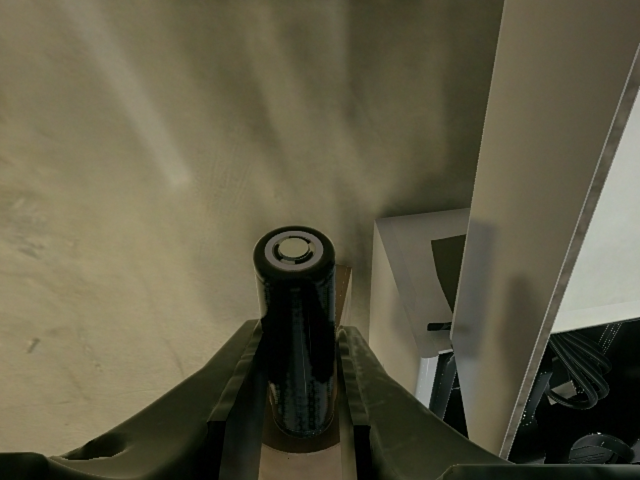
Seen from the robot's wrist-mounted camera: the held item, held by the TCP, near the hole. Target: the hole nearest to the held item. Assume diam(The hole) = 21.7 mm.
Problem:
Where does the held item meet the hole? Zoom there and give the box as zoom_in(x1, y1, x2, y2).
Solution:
zoom_in(180, 210, 450, 480)
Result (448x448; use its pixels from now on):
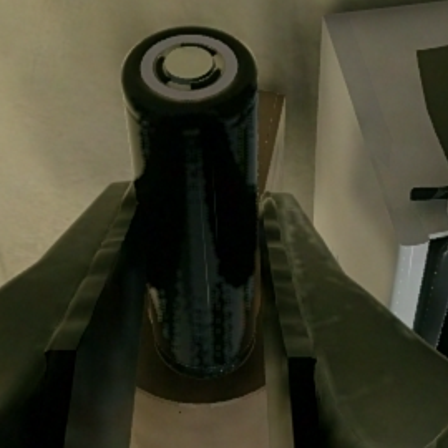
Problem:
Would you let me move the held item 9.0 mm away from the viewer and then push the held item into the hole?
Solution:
Yes. It's already straight, so go ahead.
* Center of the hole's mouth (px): (203, 298)
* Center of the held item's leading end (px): (204, 335)
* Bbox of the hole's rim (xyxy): [146, 250, 259, 350]
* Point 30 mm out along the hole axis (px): (195, 198)
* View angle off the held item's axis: 32°
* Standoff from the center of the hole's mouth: 2.1 mm
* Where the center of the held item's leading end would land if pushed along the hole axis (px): (205, 341)
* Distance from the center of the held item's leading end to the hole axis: 9.0 mm
